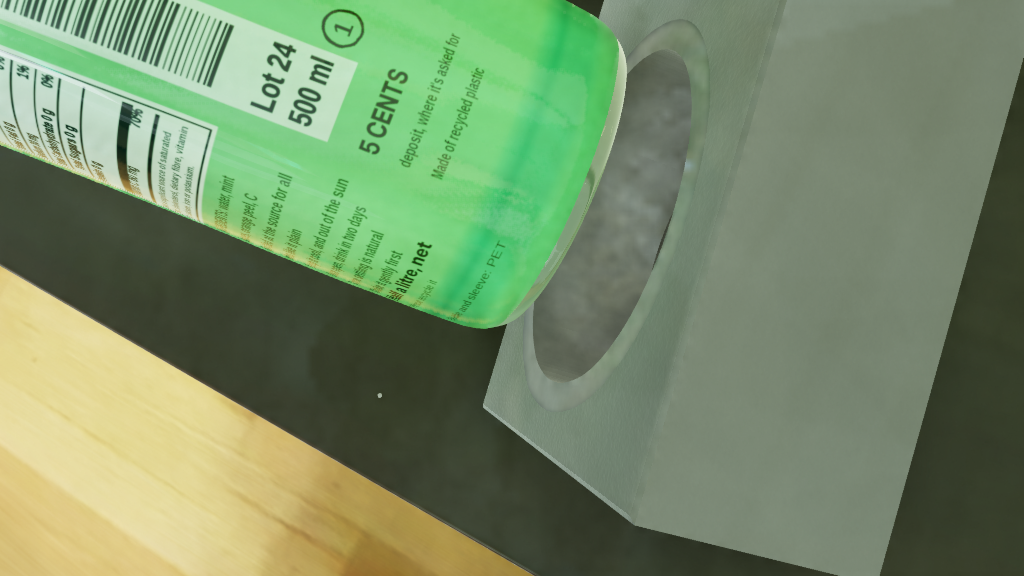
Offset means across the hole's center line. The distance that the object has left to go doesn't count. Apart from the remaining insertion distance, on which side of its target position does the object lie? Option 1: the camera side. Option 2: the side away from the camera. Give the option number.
2
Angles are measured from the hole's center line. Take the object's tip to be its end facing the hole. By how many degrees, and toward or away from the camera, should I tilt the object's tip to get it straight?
3 degrees, away from the camera.
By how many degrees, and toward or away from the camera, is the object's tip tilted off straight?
3 degrees, toward the camera.
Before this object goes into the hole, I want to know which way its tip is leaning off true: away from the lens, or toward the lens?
Toward the lens
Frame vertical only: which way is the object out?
Toward the top
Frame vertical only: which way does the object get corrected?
Toward the bottom
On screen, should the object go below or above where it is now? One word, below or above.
below
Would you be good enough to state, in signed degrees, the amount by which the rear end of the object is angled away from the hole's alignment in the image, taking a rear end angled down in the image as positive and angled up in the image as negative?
-4°
